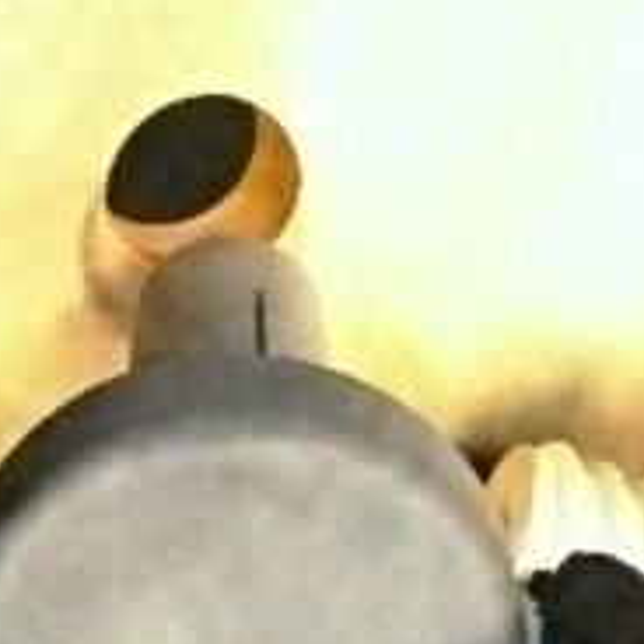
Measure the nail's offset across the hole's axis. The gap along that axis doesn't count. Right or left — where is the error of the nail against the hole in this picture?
Left
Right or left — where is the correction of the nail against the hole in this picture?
Right
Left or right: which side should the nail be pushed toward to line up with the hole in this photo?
right
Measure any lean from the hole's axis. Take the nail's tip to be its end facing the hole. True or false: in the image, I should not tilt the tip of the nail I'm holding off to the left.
False
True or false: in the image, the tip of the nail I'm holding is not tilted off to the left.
True
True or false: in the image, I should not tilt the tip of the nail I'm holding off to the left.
False
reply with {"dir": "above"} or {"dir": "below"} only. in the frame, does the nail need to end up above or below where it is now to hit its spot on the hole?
{"dir": "above"}
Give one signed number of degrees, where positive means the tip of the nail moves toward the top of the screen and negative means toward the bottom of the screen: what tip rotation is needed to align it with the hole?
3
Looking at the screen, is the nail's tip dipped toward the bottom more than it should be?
Yes
